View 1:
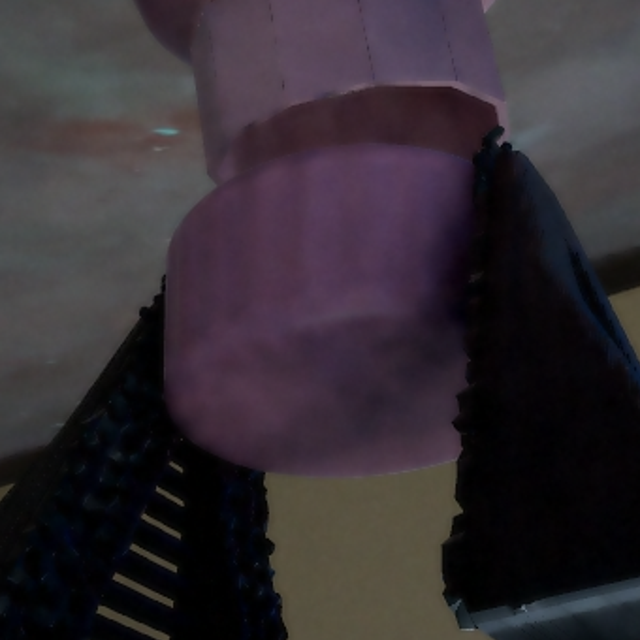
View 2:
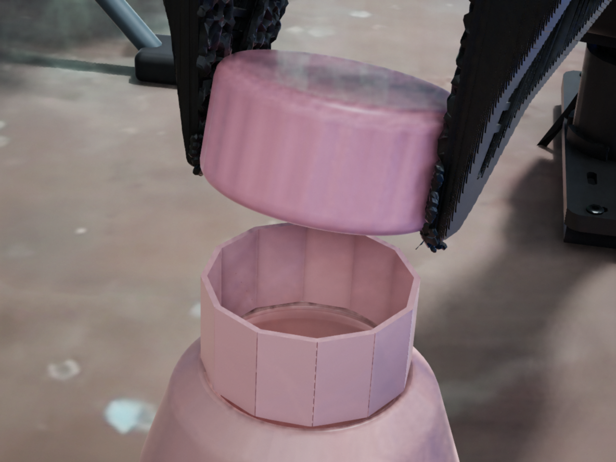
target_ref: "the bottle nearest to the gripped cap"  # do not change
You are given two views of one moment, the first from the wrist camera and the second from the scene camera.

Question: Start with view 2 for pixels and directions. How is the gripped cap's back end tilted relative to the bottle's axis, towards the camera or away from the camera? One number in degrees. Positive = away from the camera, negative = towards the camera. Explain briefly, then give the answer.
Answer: If it were straight, the gripped cap would be seen about 61° from end-on
It's seen about 73° from end-on
Its back end leans 73 - 61 = 12° away from the camera, so its leading end points towards the camera
=> 12
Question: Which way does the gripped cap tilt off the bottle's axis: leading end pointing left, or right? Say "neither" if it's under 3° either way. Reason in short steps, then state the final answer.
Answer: Leading end at (321, 194)
20 mm back along its center line: (339, 105)
If it were straight, that would be at (326, 110)
The difference has a component of 13.0 px right
At about 4.8 px/mm, that's 13.0 / 4.8 = 2.7 mm
Its back end leans asin(2.7 / 20) = 8° that way, so its leading end points left
=> left
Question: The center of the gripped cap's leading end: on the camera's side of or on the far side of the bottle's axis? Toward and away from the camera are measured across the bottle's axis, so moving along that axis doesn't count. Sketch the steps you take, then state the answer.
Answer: View 2: leading end at (321, 194), bottle at (311, 276)
View 1: leading end at (351, 249), bottle at (361, 154)
Let g be the gap along the axis, d the offset away from view 2's camera, and s the offset to the right in view 2
s ≈ 1.2 mm
In view 2 it looks 17.7 mm out along the axis: 0.84 g + 0.55 d = 17.7
In view 1 it looks 13.3 mm out along the axis: 0.92 g - 0.28 d - 0.29 s = 13.3
Solving: g = 16.8 mm, d = 6.5 mm
=> far side
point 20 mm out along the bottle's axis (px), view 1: (383, 275)
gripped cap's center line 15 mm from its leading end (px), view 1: (360, 339)
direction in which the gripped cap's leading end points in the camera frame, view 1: [-0.07, -0.84, 0.54]
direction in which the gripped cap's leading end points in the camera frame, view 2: [-0.19, 0.93, 0.31]
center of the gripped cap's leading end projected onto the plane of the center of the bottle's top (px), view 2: (317, 260)
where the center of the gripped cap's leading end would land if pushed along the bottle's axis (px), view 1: (332, 145)
